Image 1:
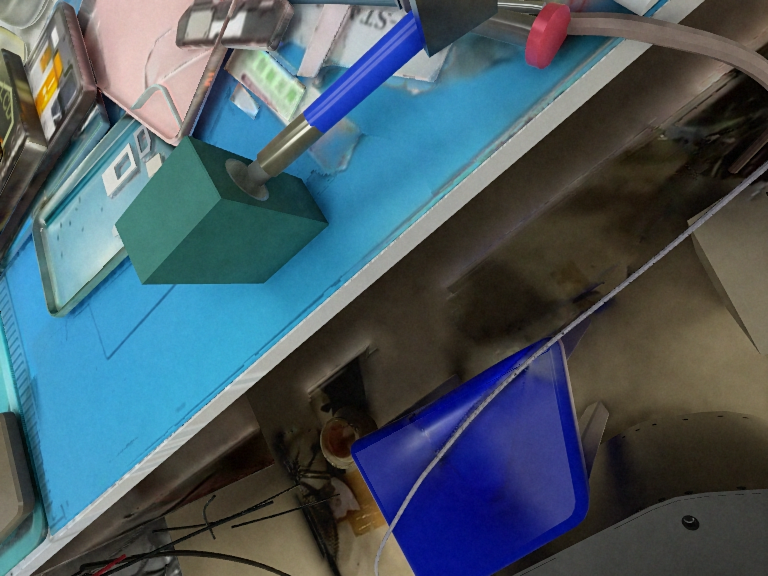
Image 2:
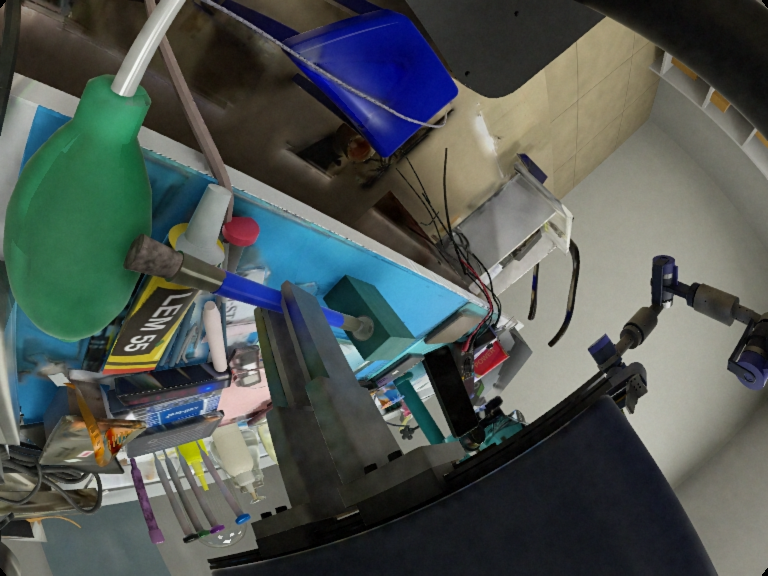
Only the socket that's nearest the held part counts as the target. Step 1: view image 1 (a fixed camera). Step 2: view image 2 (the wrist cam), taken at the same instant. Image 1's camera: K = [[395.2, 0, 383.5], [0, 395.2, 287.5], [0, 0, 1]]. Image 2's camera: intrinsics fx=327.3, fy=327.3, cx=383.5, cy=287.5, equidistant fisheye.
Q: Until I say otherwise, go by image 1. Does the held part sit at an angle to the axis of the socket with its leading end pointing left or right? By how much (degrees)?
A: 4° left

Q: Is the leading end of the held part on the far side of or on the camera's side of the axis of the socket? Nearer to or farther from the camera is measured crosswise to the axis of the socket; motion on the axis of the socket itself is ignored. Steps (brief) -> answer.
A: Image 1: leading end at [255, 175], socket at [247, 179]
Image 2: leading end at [358, 326], socket at [362, 328]
Let g be the gap along the axis, d the offset away from image 1's camera, and s the offset to the right in image 1
s ≈ 0.8 mm
In image 1 it looks 2.5 mm out along the axis: 0.91 g + 0.42 d = 2.5
In image 2 it looks 2.6 mm out along the axis: 0.51 g + 0.86 d - 0.05 s = 2.6
Solving: g = 1.8 mm, d = 2.0 mm
Answer: Far side

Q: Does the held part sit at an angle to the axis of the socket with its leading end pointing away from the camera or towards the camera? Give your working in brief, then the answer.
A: If it were straight, the held part would be seen about 66° from end-on
It's seen about 61° from end-on
Its rear end leans 66 - 61 = 5° towards the camera, so its leading end points away from the camera
Answer: Away
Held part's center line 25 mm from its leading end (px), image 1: [309, 127]
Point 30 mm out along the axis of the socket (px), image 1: [310, 112]
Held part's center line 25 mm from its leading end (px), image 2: [339, 320]
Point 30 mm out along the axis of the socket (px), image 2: [335, 324]
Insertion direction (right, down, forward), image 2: [0.45, 0.18, 0.88]
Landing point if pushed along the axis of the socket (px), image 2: [359, 326]
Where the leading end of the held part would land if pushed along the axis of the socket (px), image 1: [251, 179]
